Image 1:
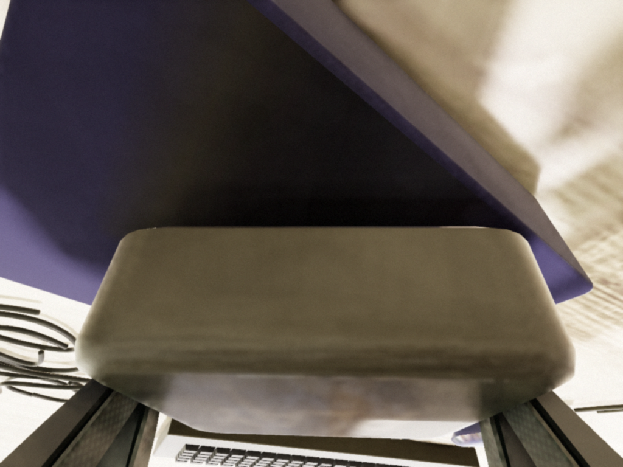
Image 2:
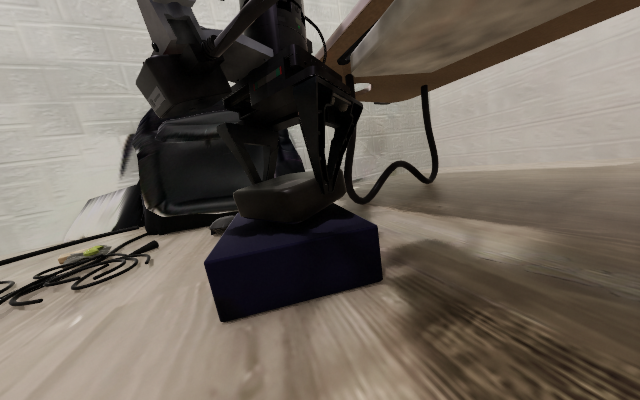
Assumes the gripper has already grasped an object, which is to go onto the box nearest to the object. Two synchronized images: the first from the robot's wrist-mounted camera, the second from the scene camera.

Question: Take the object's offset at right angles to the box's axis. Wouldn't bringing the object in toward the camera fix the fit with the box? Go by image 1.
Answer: No
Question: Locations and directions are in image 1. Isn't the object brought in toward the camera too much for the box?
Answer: Yes
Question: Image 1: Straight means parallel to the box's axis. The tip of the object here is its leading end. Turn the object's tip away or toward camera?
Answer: away
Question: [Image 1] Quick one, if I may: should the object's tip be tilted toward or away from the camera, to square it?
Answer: Away
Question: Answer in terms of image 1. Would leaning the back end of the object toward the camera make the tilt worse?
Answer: No
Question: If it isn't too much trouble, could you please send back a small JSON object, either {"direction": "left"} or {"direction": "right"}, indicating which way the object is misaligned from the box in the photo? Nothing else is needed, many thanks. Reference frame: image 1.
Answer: {"direction": "right"}
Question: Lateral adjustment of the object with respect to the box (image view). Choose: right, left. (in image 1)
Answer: Left
